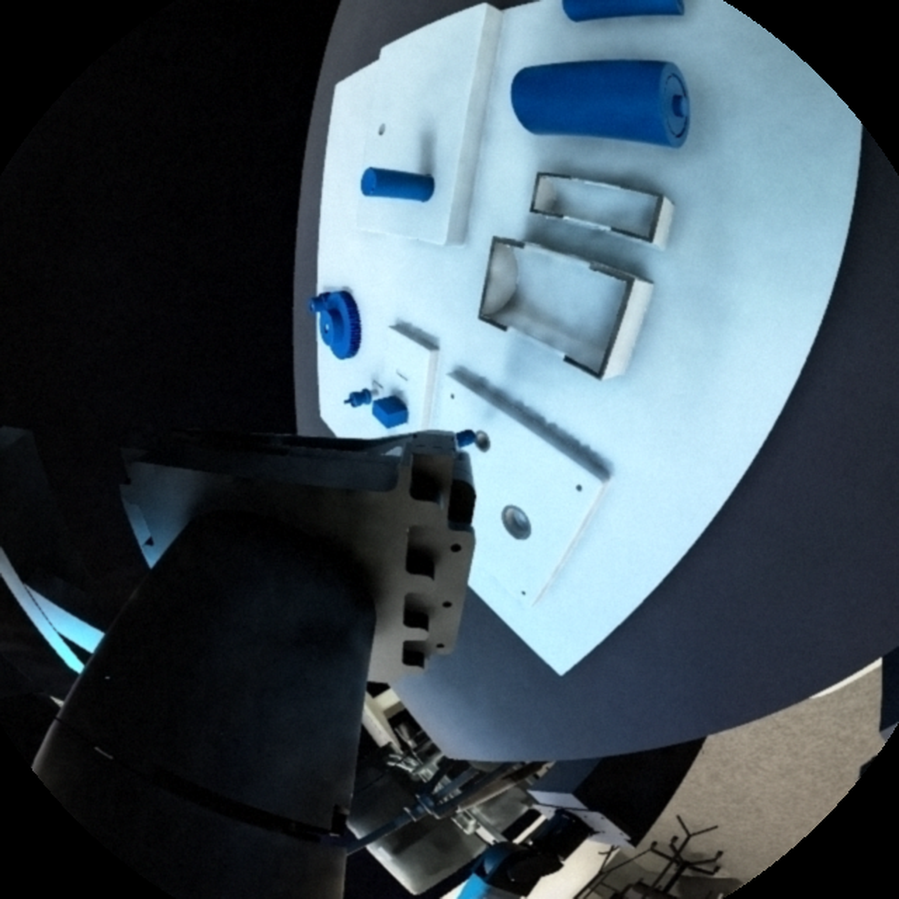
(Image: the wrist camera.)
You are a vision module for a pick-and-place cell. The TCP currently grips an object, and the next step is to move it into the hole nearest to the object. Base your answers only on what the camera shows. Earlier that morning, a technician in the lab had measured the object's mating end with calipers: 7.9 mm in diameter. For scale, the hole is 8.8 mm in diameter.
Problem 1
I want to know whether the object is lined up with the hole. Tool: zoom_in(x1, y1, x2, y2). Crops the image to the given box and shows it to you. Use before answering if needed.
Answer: zoom_in(400, 350, 550, 500)
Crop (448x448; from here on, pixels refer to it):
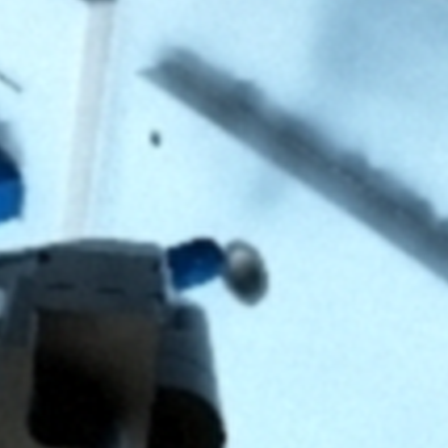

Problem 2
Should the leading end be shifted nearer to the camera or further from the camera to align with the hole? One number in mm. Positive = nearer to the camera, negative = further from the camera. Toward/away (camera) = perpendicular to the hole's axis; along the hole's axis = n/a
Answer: -5

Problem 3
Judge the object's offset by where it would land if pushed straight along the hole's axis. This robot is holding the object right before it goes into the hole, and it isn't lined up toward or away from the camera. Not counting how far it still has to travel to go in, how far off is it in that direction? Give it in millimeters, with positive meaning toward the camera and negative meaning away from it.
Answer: +5 mm

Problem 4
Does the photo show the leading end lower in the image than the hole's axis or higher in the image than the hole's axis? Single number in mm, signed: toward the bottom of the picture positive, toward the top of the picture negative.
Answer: -5

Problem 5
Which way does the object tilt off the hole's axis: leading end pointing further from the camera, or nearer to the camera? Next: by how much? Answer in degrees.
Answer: Unclear from this view: somewhere between 2 deg further and 32 deg further. I'd look again from closer, or from another side.
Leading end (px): (207, 258)
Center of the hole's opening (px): (243, 273)
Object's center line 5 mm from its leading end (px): (189, 265)
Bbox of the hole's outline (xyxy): [226, 250, 260, 295]
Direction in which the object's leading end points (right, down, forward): [0.67, -0.25, 0.69]
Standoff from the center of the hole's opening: 11 mm
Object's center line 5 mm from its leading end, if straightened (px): (186, 266)
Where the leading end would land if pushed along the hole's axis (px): (251, 242)
